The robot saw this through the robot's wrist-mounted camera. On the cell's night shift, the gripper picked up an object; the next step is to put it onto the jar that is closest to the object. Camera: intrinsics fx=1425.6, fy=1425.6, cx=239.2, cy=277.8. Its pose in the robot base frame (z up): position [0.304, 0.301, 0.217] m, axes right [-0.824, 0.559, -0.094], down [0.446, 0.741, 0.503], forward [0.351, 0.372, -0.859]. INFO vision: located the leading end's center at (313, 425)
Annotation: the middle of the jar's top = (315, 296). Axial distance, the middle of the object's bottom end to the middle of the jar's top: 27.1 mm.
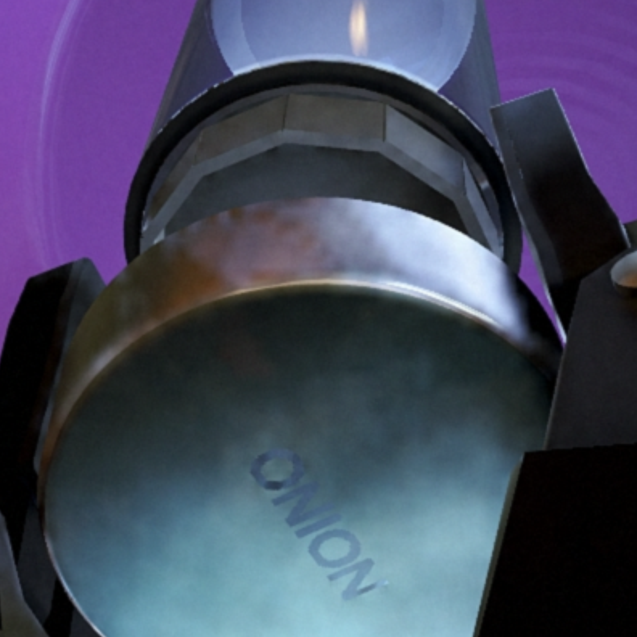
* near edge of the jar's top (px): (330, 129)
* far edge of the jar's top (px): (303, 442)
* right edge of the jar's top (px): (499, 312)
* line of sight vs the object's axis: 36°
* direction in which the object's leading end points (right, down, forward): [0.02, -0.49, 0.87]
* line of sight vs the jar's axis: 31°
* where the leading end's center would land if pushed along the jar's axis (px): (327, 266)
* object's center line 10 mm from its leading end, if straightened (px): (307, 501)
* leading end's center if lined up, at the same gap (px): (300, 458)
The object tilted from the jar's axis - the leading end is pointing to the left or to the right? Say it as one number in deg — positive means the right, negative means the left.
-4
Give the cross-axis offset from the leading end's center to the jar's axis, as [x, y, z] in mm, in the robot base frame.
[2.9, 2.4, 0.0]
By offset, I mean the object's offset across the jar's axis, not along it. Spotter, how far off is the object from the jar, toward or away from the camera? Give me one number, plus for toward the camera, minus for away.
+3.6 mm
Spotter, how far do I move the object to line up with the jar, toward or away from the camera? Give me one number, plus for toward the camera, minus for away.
-3.6 mm
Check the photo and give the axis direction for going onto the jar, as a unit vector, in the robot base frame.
[0.00, 0.00, -1.00]
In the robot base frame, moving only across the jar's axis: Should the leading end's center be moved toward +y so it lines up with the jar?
yes
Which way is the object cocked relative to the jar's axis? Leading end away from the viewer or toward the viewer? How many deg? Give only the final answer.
1° away
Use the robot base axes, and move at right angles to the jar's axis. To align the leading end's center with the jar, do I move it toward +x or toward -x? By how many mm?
2.9 mm +x
